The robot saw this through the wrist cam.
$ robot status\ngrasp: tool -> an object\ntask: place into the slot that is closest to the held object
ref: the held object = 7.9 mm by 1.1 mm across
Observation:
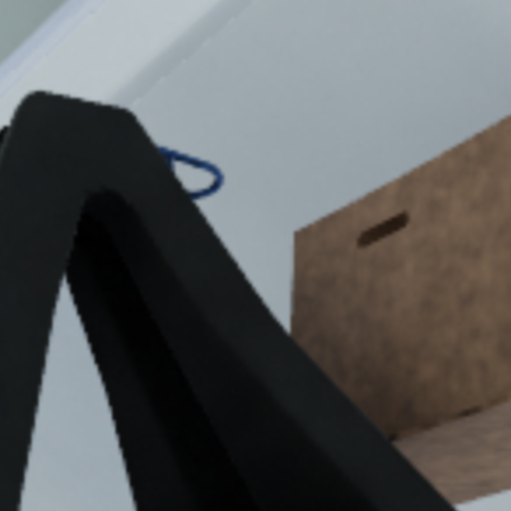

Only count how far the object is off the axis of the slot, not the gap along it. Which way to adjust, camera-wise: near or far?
Near.
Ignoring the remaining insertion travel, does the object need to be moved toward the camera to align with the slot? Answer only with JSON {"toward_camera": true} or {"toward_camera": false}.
{"toward_camera": true}
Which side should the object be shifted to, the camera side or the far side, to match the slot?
The camera side, 9 mm.
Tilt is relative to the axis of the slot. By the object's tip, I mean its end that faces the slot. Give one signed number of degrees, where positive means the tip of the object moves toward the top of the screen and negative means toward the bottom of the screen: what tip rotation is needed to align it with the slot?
-8
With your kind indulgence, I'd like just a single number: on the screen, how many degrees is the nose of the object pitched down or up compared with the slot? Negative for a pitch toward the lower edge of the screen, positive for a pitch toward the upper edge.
+8°
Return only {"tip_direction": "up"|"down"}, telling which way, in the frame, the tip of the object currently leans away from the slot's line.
{"tip_direction": "up"}
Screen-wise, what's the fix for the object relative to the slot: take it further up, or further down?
Take it further up on the screen.
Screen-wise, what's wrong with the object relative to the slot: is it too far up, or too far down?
It's too far down on the screen.
